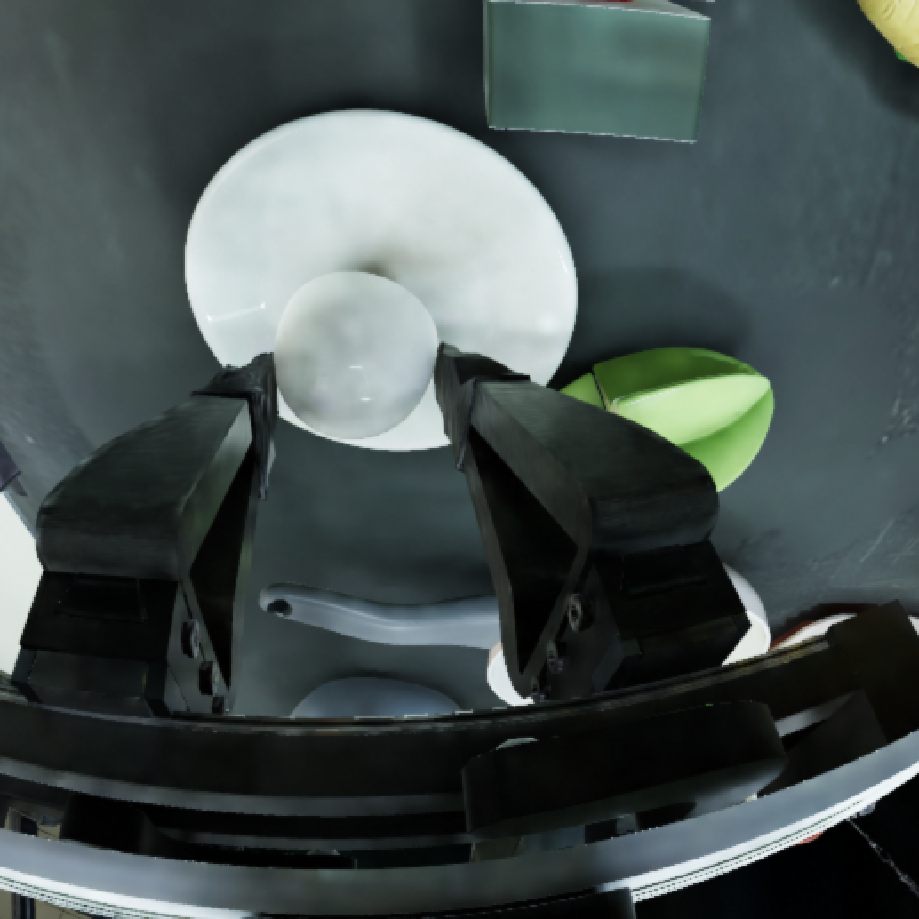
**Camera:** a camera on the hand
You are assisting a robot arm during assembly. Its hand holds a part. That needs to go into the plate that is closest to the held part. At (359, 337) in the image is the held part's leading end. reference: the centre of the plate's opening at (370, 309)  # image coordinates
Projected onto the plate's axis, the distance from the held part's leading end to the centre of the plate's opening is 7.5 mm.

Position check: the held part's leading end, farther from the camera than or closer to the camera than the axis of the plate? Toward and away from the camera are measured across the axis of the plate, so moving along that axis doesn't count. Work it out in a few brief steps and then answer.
Leading end at (359, 337), plate at (370, 309)
Gap along the axis ≈ 7.5 mm
Pushed straight in, it lands at (364, 319)
Its miss has a component of 11.4 px farther from the camera
Scale that way ≈ 3.27 px/mm
Offset = 11.4 / 3.27 = 3.5 mm
Answer: farther
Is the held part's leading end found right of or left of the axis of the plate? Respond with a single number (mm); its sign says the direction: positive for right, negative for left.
-0.6
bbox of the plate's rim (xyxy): [200, 138, 552, 438]
